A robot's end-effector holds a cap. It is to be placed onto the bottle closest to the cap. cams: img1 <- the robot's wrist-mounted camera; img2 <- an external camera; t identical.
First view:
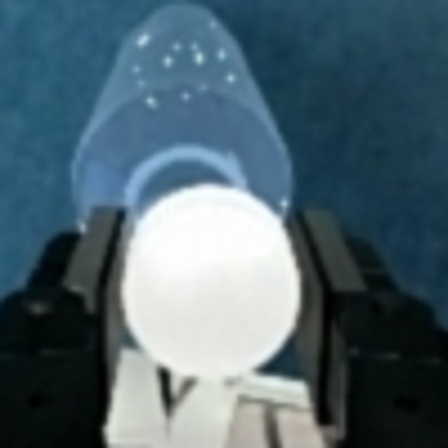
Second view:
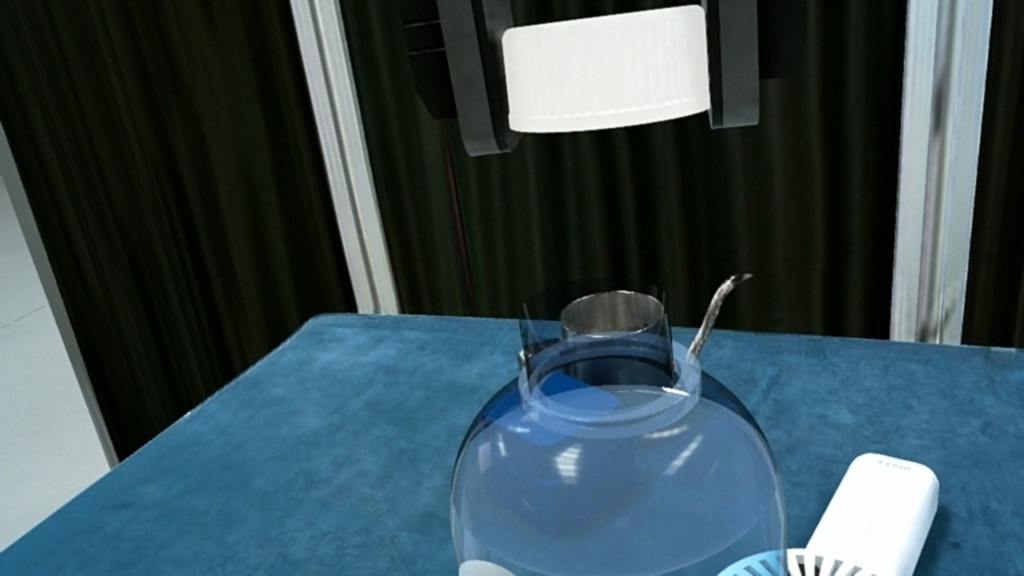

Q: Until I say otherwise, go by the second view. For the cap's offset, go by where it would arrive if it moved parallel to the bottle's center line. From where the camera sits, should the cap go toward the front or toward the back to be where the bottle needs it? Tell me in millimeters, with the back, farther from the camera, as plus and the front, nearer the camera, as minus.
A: -4 mm

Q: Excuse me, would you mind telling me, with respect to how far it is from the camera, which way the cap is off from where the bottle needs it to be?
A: Too far from the camera

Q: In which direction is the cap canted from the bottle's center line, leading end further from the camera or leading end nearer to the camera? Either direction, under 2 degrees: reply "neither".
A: Nearer

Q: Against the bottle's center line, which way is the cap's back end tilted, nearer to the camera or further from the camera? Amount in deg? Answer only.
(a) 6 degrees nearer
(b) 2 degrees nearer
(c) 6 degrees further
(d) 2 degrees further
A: c

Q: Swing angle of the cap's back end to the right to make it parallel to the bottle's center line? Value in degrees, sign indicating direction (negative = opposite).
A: 0
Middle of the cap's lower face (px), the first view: (209, 267)
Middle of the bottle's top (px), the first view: (187, 210)
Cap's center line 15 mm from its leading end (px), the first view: (211, 296)
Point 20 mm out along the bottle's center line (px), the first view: (188, 242)
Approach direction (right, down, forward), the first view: [-0.03, -0.19, 0.98]
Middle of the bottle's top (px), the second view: (608, 371)
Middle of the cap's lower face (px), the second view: (609, 115)
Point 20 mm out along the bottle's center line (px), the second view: (597, 265)
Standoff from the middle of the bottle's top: 43 mm
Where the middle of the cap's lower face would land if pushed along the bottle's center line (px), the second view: (630, 357)
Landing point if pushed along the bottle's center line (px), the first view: (203, 192)
